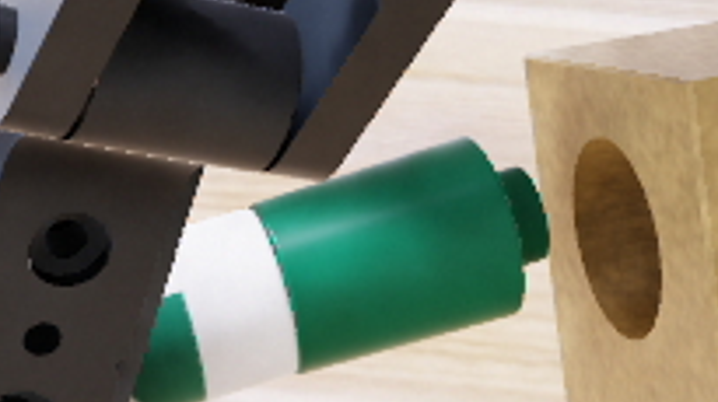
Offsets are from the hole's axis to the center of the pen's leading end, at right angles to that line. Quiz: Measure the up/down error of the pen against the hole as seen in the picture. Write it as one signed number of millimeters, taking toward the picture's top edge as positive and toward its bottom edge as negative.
+4 mm
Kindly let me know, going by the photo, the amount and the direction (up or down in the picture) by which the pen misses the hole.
Up, 4 mm
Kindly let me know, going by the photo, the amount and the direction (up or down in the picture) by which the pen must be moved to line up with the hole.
Down, 4 mm
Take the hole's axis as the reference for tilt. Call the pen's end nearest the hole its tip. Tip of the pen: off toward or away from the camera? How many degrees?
Toward, 4.1°
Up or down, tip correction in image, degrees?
Down 4.8°
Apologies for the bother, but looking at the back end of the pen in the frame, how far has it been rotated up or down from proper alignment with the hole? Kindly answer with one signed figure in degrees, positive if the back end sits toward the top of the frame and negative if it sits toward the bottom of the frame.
-4.8°
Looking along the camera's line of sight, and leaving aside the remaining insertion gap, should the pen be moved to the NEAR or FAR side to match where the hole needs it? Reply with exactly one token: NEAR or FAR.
NEAR
